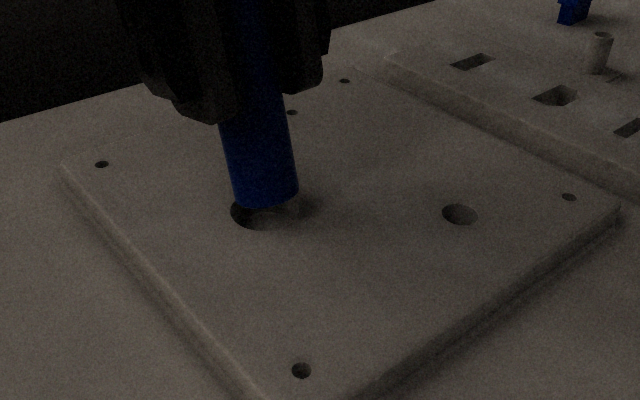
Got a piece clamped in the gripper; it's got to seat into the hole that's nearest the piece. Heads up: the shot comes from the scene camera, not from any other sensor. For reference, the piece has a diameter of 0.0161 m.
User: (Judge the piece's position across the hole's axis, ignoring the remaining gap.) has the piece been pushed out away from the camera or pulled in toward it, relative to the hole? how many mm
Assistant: pulled in toward the camera, 2 mm
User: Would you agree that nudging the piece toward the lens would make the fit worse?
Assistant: Yes
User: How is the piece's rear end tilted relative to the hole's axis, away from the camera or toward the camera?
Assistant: away
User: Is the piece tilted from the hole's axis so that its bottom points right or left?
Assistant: right
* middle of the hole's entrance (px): [264, 209]
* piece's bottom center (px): [267, 194]
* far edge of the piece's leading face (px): [267, 181]
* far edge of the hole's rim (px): [264, 189]
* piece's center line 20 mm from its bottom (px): [251, 117]
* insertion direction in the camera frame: [-0.02, 0.81, 0.59]
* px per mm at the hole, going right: 3.9
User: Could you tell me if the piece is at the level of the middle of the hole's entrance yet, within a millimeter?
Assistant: no
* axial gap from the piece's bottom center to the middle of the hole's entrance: 6 mm
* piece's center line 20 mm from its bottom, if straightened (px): [264, 122]
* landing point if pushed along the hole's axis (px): [268, 212]
